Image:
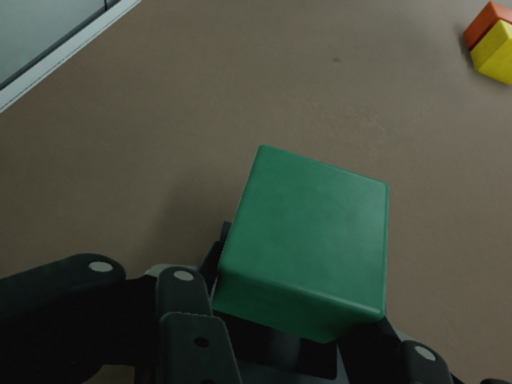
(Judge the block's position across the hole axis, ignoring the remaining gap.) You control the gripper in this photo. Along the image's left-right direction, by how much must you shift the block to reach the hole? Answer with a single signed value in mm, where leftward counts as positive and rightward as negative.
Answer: -6 mm
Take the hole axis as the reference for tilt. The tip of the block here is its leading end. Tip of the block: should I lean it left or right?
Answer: Left.
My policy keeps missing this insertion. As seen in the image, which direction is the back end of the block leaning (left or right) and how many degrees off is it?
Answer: Left, 6 degrees
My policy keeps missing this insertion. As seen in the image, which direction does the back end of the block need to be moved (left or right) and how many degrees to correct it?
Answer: Right, 6 degrees
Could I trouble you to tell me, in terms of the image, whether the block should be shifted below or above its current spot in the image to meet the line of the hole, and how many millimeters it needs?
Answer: Below, 13 mm
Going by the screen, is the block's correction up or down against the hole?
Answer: The correction is down on the screen.
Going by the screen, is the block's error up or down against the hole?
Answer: The error is up on the screen.
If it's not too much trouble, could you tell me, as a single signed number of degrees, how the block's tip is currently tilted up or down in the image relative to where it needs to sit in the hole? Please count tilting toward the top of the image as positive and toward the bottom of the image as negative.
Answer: +2°
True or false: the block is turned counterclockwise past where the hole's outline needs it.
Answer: False
